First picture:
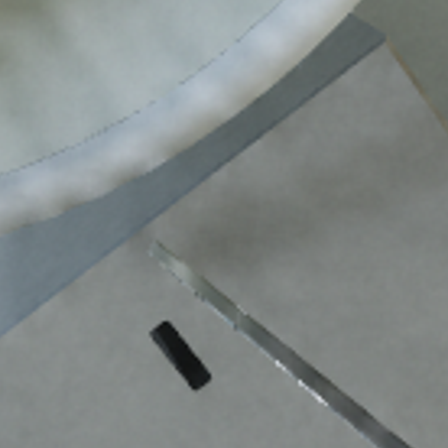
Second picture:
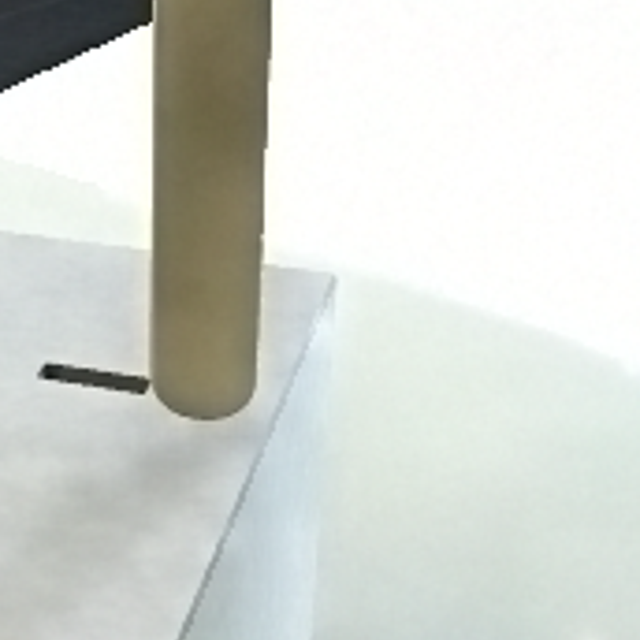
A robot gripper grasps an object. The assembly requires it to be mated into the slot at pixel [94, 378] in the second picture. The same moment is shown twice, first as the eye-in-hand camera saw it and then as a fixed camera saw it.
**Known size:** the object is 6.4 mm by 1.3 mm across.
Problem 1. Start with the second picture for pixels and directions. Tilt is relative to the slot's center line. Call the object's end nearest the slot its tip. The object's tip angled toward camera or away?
away
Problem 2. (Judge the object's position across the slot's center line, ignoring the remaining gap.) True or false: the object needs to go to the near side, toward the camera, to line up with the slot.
False
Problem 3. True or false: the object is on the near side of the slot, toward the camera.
True
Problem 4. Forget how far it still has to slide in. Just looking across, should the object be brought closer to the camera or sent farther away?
farther away
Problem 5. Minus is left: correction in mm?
-7 mm
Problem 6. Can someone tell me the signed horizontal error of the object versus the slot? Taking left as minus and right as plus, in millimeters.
+7 mm
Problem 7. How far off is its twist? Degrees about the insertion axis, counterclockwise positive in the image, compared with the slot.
+10
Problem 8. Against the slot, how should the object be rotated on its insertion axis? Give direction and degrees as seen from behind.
Clockwise 10°
